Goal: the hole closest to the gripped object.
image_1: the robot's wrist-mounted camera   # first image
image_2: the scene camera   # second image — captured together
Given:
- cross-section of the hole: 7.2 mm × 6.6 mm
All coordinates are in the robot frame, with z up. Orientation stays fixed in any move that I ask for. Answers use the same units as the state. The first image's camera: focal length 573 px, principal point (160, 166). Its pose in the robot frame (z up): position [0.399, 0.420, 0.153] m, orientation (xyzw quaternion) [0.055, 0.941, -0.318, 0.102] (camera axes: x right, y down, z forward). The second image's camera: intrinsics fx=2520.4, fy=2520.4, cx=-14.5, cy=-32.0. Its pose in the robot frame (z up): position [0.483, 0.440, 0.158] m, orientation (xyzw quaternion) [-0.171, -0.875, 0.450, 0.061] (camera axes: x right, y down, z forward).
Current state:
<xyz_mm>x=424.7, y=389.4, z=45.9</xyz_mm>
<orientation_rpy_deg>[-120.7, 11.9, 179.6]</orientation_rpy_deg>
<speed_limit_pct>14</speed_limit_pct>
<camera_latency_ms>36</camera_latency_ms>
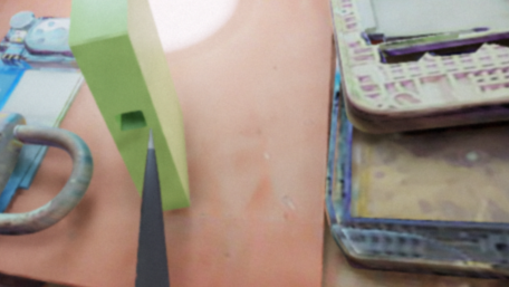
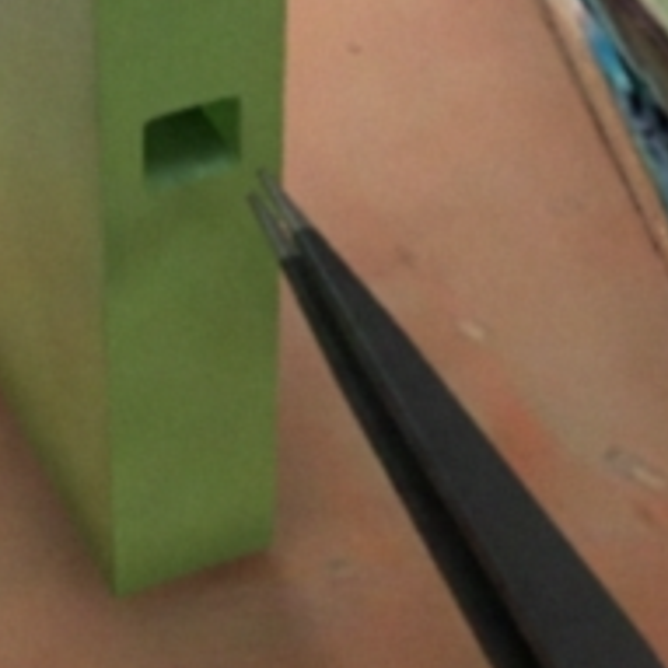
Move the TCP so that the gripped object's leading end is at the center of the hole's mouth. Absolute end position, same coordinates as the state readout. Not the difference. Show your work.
Now at x=424.7, y=389.4, z=45.9
Move by x=4.1, y=-1.4, z=3.8
x: 424.7 + 4.1 = 428.8
y: 389.4 - 1.4 = 388.0
z: 45.9 + 3.8 = 49.7
So: x=428.8, y=388.0, z=49.7
